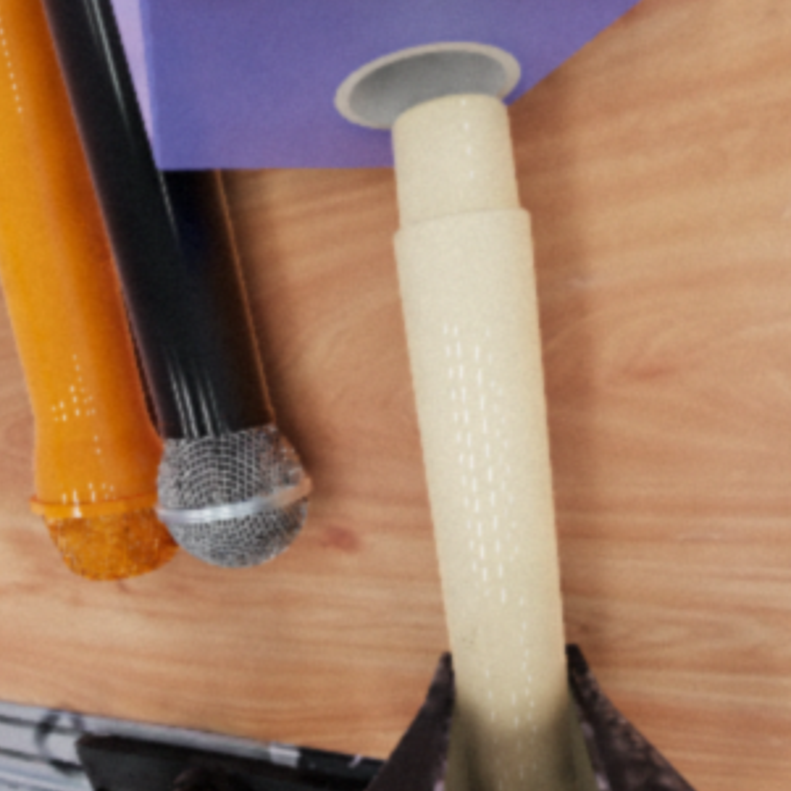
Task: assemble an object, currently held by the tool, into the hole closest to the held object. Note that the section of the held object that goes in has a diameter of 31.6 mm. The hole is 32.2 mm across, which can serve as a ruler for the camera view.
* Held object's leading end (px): (448, 117)
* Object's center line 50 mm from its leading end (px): (474, 358)
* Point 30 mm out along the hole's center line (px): (446, 255)
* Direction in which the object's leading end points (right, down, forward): [-0.14, -0.93, -0.34]
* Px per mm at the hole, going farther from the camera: 2.1
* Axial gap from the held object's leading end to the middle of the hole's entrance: 2.8 mm
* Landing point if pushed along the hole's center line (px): (446, 102)
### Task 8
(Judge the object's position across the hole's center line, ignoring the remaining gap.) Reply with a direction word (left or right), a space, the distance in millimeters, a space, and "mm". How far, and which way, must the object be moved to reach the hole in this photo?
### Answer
left 3.8 mm
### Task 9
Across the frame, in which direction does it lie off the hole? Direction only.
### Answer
right
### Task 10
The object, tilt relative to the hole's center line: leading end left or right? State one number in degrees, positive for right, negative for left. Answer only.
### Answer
0
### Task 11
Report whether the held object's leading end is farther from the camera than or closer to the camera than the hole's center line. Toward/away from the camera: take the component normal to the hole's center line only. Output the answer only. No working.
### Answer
Farther
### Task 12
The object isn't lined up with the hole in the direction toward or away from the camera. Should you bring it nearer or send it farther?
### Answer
Nearer
